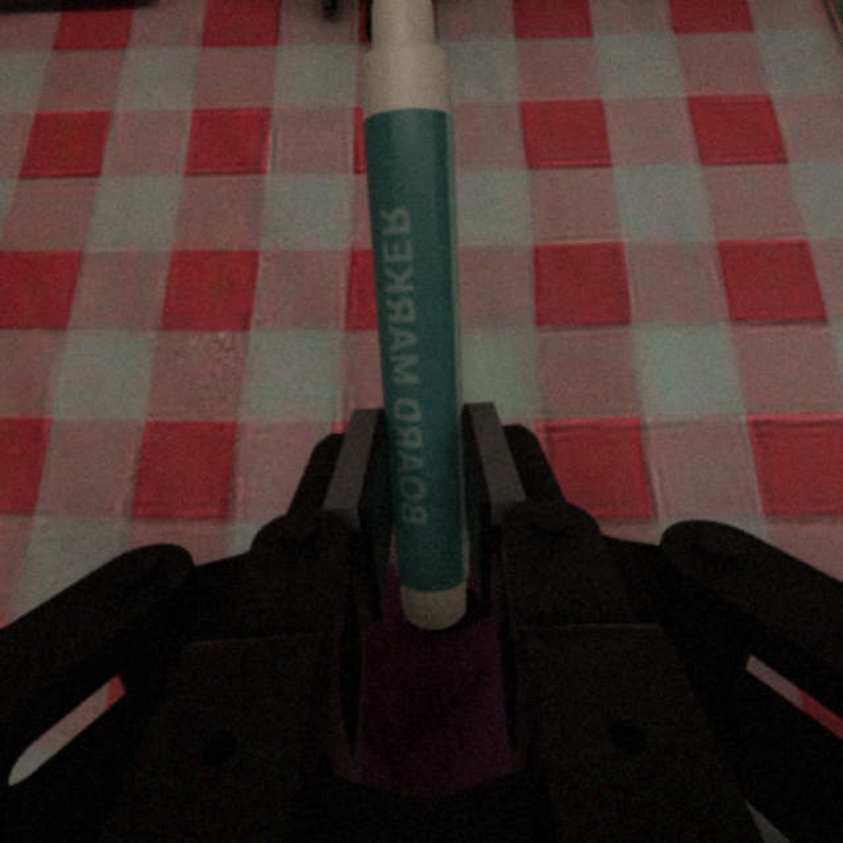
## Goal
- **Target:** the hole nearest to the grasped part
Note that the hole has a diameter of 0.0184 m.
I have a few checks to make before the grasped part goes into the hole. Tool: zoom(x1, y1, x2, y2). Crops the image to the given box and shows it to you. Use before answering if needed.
zoom(160, 260, 620, 720)
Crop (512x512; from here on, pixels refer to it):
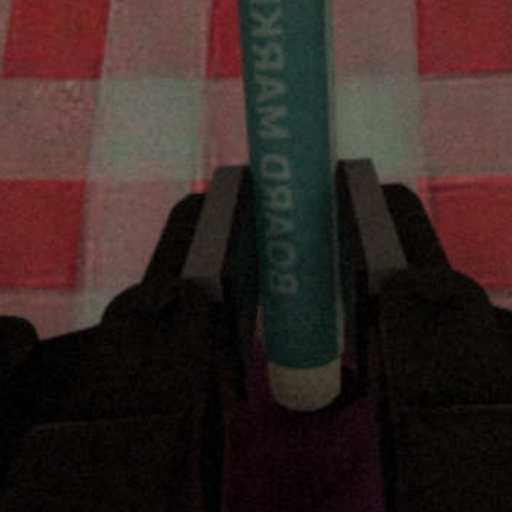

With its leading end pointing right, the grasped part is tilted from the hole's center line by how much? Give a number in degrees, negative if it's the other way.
0

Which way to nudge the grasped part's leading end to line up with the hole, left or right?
right

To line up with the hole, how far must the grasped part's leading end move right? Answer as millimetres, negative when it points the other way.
2.7

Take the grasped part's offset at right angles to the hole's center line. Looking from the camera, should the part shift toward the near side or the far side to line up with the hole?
Far side

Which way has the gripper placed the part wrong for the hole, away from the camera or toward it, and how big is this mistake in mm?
Toward the camera, 4.9 mm.
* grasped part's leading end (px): (305, 391)
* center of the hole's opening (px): (319, 386)
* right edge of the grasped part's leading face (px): (341, 389)
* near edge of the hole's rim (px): (320, 413)
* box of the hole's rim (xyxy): [274, 362, 364, 413]
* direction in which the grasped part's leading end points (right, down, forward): [0.05, 0.97, 0.25]
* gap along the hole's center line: 2.0 mm
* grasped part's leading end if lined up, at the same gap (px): (318, 377)
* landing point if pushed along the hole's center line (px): (306, 400)
